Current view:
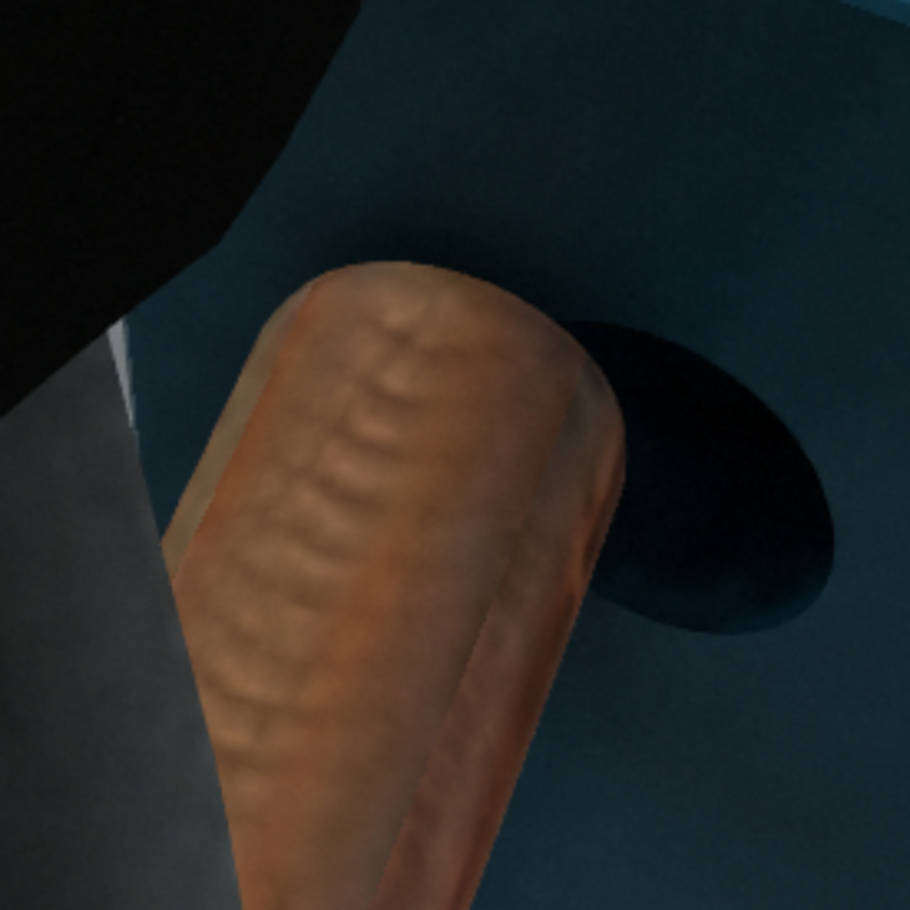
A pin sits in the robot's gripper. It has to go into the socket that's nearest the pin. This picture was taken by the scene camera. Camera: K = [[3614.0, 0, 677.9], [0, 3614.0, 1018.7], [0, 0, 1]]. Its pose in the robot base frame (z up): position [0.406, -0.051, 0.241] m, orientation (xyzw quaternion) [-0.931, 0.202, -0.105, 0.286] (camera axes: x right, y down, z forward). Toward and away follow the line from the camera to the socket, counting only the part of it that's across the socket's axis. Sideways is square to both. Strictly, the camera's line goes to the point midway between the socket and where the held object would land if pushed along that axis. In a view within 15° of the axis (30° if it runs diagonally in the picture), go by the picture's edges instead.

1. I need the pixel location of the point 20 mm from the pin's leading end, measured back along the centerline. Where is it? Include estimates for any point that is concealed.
(351, 617)
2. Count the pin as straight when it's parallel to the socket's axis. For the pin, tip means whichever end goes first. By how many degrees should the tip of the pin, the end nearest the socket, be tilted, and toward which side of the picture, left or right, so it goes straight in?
10° to the right
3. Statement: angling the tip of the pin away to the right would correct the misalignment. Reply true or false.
true
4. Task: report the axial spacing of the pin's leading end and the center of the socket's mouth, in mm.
1.7
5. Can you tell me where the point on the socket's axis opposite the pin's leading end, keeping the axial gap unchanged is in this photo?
(639, 500)
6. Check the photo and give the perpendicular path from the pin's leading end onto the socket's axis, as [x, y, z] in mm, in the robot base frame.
[8.8, -11.0, -2.7]
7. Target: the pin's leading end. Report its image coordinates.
(449, 393)
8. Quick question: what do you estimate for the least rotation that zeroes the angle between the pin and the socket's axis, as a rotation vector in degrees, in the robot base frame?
[-1, 2, -10]
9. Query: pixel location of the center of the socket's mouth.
(650, 483)
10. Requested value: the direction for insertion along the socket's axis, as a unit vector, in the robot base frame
[0.78, 0.62, 0.00]
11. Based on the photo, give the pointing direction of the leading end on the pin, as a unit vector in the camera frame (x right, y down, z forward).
[0.28, -0.80, 0.54]
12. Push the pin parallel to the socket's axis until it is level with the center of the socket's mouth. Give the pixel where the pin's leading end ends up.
(462, 376)
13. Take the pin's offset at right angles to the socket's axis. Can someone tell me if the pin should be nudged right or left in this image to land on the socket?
It should be nudged right.
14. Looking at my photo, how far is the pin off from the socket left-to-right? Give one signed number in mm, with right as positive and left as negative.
-14.1 mm
